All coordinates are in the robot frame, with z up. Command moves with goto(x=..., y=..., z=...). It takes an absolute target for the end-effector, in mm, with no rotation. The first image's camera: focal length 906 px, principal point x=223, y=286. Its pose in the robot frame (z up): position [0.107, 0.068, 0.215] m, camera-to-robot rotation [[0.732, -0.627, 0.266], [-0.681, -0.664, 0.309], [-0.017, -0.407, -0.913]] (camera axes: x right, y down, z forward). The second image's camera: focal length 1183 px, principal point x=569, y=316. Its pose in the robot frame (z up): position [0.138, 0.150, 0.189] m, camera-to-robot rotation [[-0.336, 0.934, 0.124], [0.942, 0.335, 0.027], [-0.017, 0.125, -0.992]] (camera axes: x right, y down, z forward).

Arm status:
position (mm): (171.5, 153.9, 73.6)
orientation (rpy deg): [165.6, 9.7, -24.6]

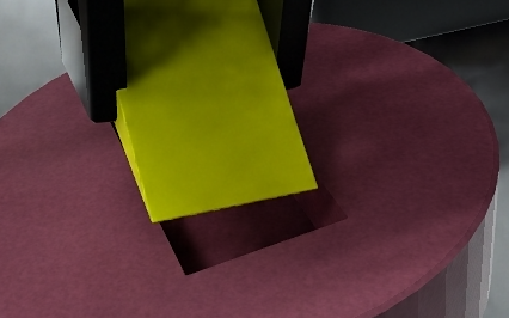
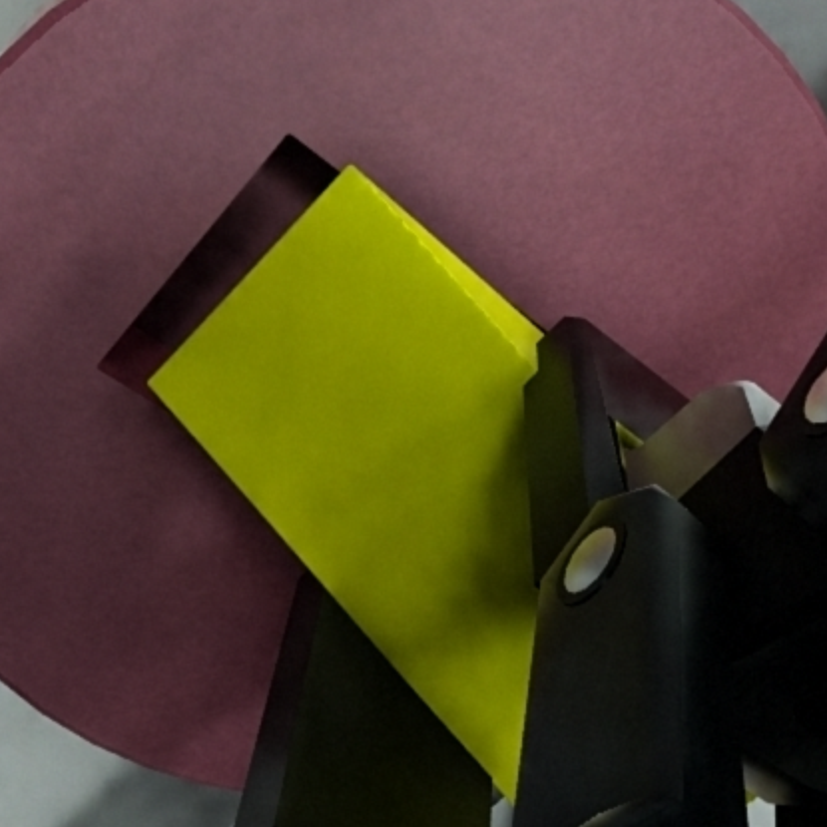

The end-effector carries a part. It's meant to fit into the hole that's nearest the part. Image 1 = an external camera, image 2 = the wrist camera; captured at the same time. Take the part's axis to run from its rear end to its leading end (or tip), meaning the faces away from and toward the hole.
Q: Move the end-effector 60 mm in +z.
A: goto(x=171.5, y=153.9, z=133.6)
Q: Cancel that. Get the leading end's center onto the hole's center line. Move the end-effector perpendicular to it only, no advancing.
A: goto(x=172.7, y=150.6, z=74.7)
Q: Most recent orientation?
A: [165.6, 9.7, -24.6]
